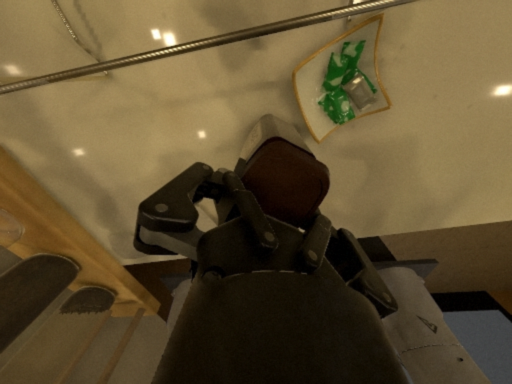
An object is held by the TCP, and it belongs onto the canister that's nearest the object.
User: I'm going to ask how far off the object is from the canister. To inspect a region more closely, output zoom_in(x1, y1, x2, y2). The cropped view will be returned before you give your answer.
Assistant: zoom_in(170, 80, 360, 270)
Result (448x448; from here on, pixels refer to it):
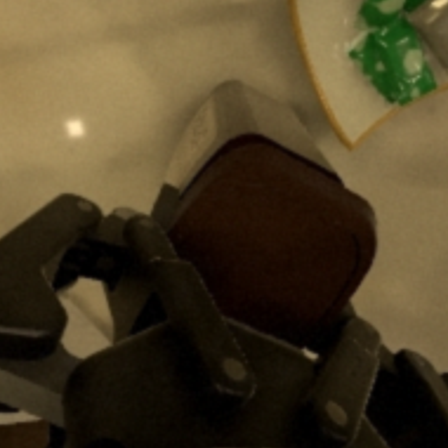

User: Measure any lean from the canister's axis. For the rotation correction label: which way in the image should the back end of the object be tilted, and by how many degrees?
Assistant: Right, 7°

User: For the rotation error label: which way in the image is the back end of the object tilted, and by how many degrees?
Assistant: Left, 7°
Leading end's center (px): (241, 277)
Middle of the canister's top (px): (237, 250)
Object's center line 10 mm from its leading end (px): (240, 294)
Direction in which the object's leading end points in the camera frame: [0.12, -0.59, 0.80]
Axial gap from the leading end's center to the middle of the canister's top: 18 mm
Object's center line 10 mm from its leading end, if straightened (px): (243, 294)
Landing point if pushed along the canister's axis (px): (237, 251)
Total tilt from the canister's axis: 7 degrees
